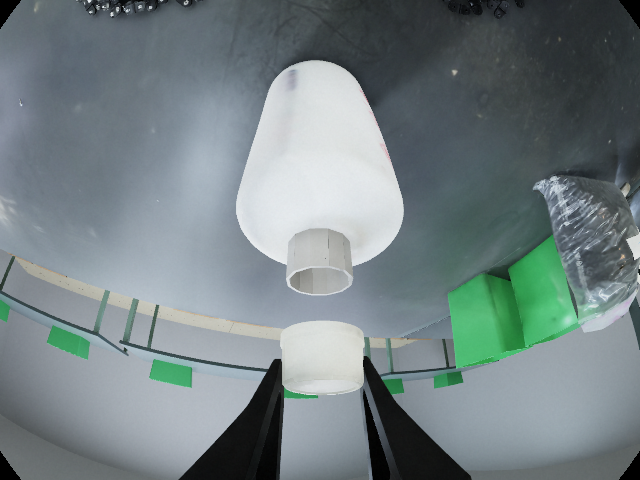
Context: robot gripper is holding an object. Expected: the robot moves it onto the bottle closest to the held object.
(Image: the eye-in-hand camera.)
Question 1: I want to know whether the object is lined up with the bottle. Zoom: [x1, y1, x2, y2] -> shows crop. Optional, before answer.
[210, 230, 420, 440]
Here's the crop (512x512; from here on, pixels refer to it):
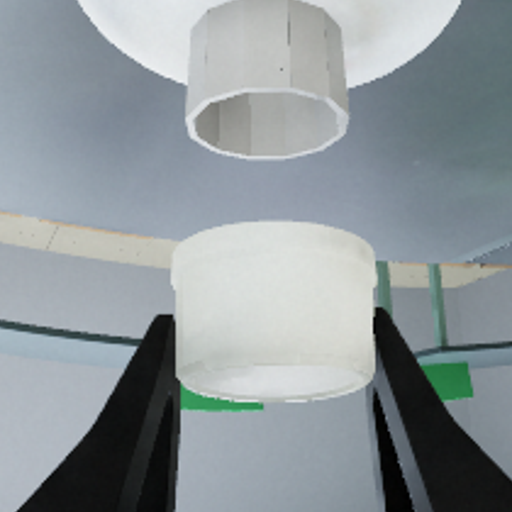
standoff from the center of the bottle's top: 23.8 mm
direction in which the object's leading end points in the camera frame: [-0.02, -0.71, 0.71]
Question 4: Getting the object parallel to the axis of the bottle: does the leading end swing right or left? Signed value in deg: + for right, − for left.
0
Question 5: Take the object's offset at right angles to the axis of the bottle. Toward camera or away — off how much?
12.8 mm away from the camera.
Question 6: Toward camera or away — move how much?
12.8 mm toward the camera.
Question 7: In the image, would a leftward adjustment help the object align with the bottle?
Yes
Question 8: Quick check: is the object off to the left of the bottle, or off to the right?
It's off to the right.
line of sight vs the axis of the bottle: 64°
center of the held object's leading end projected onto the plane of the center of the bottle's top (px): [271, 153]
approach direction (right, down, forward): [-0.01, -0.82, 0.58]
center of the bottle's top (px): [267, 127]
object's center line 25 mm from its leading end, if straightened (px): [276, 384]
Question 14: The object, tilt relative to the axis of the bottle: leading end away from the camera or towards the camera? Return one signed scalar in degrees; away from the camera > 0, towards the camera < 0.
10
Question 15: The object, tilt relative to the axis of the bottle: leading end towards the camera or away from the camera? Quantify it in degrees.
away, 10°
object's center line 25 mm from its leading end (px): [277, 381]
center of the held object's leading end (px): [273, 261]
